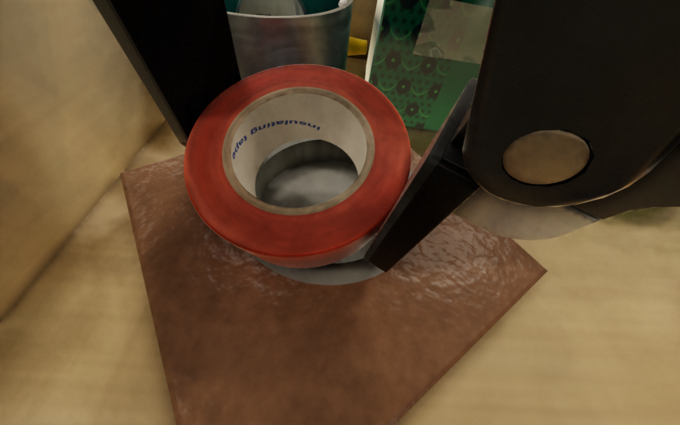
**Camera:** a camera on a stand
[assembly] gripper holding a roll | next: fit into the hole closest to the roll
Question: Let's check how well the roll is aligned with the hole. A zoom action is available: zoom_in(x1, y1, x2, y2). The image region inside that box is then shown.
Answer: zoom_in(50, 20, 440, 410)
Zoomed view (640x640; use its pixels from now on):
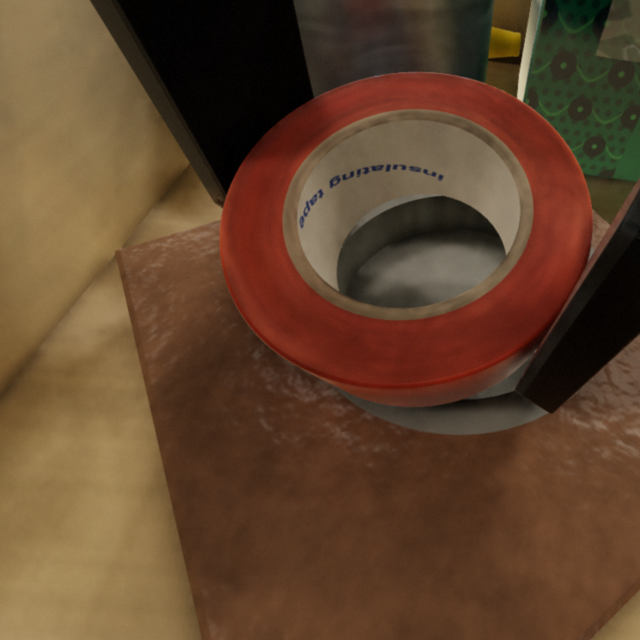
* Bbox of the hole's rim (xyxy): [329, 195, 586, 399]
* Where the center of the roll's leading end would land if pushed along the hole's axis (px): [423, 290]
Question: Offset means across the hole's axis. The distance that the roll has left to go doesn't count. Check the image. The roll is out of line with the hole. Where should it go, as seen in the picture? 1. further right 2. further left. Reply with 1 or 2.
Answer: 1
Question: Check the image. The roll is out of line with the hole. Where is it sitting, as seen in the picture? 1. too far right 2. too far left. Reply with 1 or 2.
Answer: 2
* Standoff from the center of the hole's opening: 8.0 mm
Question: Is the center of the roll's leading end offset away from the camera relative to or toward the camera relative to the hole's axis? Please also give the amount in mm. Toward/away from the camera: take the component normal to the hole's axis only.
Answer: 3.5 mm toward
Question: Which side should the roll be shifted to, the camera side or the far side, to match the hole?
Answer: The far side, 3.5 mm.
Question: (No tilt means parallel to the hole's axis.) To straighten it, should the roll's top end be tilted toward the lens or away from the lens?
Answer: Away from the lens, 14 degrees.
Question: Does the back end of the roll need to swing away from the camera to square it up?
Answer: Yes
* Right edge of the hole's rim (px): [584, 285]
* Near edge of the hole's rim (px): [461, 401]
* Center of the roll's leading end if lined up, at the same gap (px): [464, 253]
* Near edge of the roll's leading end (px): [417, 408]
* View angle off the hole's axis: 39°
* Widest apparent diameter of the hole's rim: 258 px
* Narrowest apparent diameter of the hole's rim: 203 px
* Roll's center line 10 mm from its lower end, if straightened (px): [421, 226]
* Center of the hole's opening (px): [461, 279]
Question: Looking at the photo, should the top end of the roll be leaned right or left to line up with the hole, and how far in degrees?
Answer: Right, 4°
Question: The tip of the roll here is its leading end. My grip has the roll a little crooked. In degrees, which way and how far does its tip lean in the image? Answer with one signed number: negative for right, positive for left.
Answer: -4°
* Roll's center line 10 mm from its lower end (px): [416, 237]
